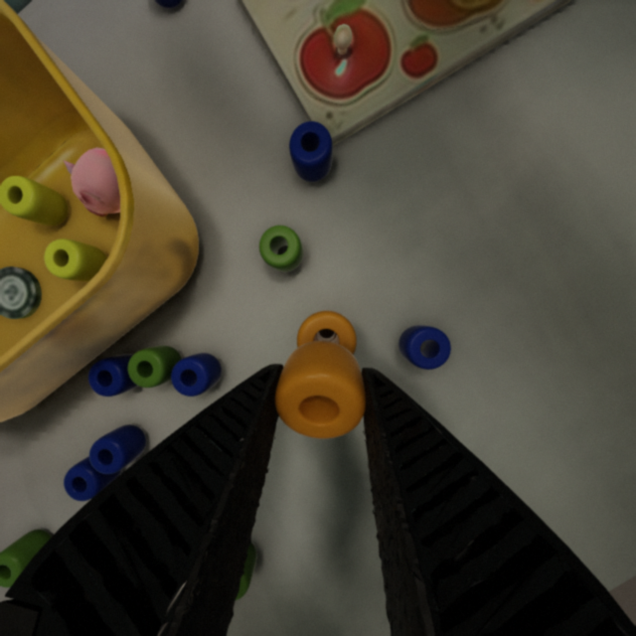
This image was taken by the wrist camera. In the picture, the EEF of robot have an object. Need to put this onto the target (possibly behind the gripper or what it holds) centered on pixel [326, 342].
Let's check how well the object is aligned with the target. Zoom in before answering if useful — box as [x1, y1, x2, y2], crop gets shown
[220, 280, 390, 450]
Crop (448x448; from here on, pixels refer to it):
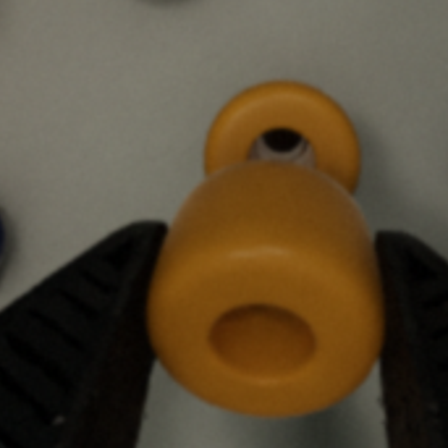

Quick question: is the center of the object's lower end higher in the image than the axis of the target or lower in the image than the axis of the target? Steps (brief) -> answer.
Leading end at (271, 233), target at (281, 163)
Gap along the axis ≈ 12.9 mm
Pushed straight on, it lands at (274, 210)
Its miss has a component of 47.9 px down in the image
Scale that way ≈ 5.89 px/mm
Offset = 47.9 / 5.89 = 8.1 mm
Final answer: Lower

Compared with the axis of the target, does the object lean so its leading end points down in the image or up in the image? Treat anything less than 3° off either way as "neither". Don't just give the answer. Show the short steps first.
Leading end at (271, 233)
10 mm back along its center line: (267, 285)
If it were straight, that would be at (268, 257)
The difference has a component of 29.6 px down in the image
At about 7.86 px/mm, that's 29.6 / 7.86 = 3.8 mm
Its back end leans asin(3.8 / 10) = 22° that way, so its leading end points up in the image
Final answer: Up

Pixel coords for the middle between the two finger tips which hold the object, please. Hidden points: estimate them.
(270, 237)

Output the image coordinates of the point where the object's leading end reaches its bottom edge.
(273, 303)

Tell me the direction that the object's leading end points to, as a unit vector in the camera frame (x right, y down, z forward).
[0.07, -0.41, 0.91]

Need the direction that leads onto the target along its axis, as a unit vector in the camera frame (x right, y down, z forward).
[0.06, -0.04, 1.00]

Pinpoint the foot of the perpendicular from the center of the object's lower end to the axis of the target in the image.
(279, 177)
